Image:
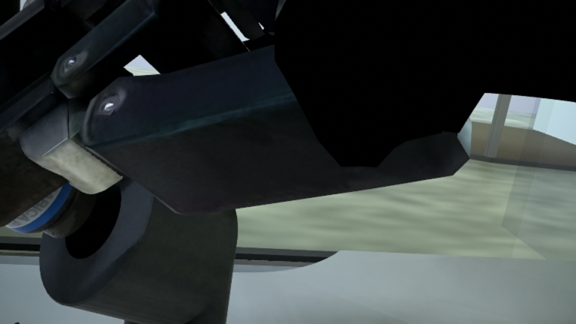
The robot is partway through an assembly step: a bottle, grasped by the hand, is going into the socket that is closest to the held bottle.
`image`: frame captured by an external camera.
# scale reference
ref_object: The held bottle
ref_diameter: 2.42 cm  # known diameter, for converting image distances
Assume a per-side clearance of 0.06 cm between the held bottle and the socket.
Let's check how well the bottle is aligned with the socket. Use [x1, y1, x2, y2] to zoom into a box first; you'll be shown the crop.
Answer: [10, 140, 160, 290]
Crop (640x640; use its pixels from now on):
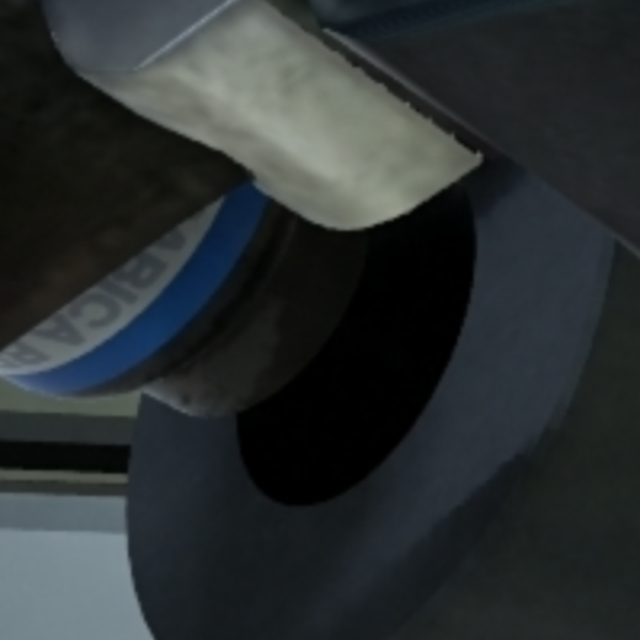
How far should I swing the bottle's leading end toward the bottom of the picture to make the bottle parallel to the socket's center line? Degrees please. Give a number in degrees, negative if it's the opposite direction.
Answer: -8
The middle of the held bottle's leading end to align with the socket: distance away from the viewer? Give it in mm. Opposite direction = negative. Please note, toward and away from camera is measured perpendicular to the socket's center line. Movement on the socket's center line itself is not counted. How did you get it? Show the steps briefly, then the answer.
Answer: Leading end at (259, 289), socket at (352, 326)
Gap along the axis ≈ 8.5 mm
Pushed straight in, it lands at (366, 330)
Its miss has a component of 14.6 px toward the viewer
Scale that way ≈ 7.74 px/mm
Offset = 14.6 / 7.74 = 1.9 mm
Answer: +1.9
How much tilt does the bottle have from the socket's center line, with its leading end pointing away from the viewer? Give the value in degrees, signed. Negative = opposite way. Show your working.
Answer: If it were straight, the bottle would be seen about 61° from end-on
It's seen about 55° from end-on
Its rear end leans 61 - 55 = 6° toward the viewer, so its leading end points away from the viewer
Answer: +6
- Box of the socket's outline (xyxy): [236, 155, 475, 505]
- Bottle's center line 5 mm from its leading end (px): (202, 255)
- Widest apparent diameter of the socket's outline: 377 px
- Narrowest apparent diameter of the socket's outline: 194 px
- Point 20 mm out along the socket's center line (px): (88, 225)
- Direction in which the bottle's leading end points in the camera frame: [0.45, 0.49, 0.75]
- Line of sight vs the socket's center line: 59°
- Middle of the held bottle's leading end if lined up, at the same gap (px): (245, 285)
